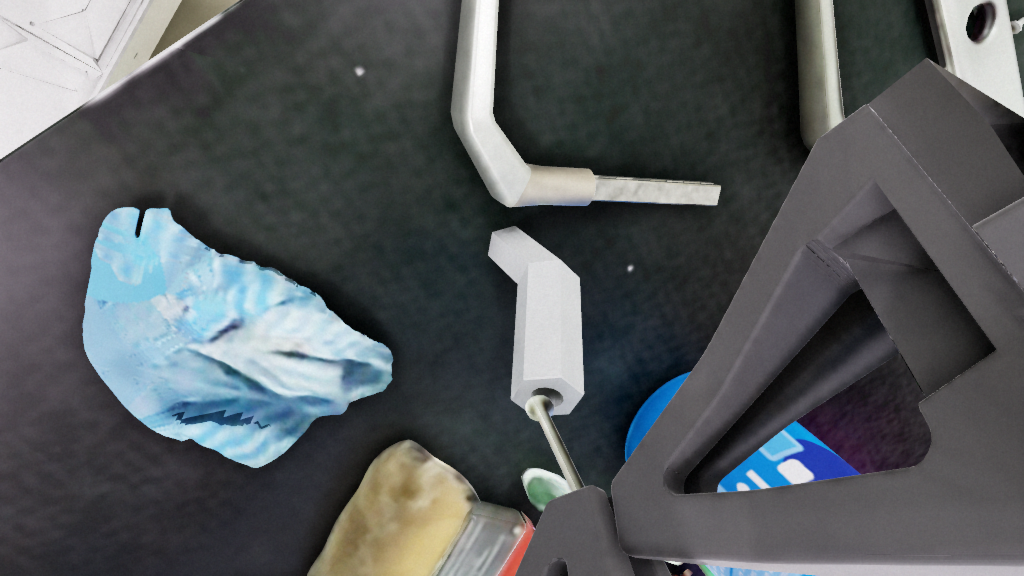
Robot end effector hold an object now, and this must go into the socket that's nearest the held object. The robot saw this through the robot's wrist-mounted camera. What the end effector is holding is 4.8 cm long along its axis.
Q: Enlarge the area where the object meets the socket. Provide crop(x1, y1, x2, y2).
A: crop(480, 350, 640, 510)
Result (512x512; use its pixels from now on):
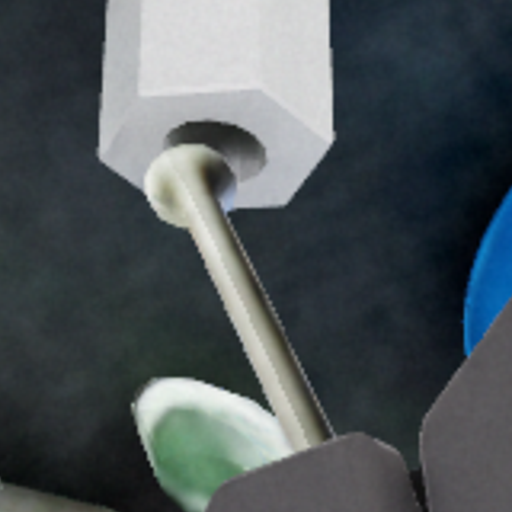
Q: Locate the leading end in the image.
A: [188, 179]
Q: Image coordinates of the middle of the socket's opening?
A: [214, 152]
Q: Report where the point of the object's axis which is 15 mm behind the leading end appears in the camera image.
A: [241, 304]
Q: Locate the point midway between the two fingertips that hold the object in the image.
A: [347, 474]
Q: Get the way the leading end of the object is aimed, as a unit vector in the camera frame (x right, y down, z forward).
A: [-0.23, -0.45, 0.86]
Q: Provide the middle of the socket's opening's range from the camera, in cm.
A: 16.5 cm
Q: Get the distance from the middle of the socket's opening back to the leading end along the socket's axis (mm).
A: 2.4
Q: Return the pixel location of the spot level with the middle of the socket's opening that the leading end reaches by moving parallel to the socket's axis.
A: [189, 155]
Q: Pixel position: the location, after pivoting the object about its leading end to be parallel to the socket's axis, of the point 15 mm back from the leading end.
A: [184, 348]
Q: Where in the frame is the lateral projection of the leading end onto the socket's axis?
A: [214, 177]
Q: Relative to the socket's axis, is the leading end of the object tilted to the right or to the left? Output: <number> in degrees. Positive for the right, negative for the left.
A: -16
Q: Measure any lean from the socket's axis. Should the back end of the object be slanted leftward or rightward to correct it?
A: It should be slanted leftward.
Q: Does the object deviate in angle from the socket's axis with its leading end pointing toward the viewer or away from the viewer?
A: Away
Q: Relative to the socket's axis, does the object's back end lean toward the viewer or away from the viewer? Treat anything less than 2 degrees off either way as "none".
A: Toward
